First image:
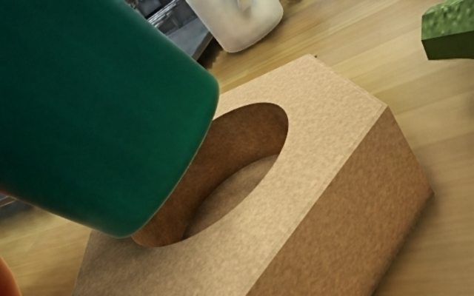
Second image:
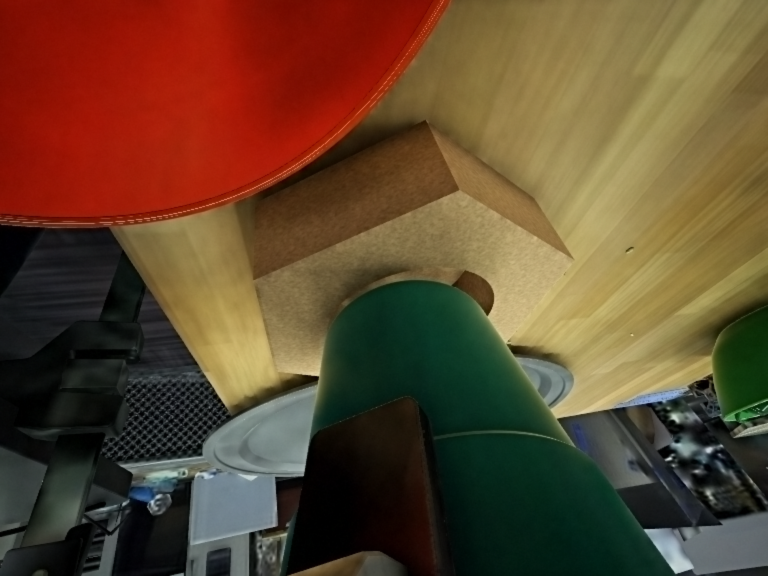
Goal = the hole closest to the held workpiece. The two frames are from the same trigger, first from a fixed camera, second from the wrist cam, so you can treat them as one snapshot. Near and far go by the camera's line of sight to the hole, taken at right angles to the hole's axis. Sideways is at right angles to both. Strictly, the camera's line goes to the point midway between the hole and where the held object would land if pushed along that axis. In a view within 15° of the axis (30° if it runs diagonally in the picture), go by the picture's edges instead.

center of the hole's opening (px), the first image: (204, 166)
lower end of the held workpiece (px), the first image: (171, 158)
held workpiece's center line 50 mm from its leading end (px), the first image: (21, 69)
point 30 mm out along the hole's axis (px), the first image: (145, 99)
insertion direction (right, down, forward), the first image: [0.56, 0.71, 0.43]
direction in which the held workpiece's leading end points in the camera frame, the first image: [0.80, 0.52, 0.32]
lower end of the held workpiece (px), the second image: (406, 343)
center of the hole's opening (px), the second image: (412, 322)
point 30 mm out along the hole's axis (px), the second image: (432, 397)
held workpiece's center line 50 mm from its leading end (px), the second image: (439, 484)
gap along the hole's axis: 10.5 mm
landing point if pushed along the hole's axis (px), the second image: (400, 318)
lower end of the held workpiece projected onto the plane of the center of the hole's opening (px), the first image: (191, 180)
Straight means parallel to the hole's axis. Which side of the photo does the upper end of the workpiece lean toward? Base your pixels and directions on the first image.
The left.
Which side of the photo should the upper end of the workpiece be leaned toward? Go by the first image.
The right.
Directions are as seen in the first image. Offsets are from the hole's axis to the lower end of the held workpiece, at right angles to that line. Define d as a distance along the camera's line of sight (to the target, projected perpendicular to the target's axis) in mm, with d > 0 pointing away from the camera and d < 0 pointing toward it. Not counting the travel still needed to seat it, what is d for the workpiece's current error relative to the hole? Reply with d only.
-1.2
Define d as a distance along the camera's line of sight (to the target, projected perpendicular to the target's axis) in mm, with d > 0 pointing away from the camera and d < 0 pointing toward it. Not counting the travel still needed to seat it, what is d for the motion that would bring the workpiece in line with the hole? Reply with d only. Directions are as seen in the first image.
1.2
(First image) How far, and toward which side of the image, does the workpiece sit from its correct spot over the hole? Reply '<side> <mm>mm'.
left 6.4mm
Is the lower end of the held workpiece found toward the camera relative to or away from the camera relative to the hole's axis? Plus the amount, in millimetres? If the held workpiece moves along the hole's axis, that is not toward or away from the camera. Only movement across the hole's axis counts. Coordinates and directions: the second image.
toward, 5.1 mm
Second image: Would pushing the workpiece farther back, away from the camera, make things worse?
No
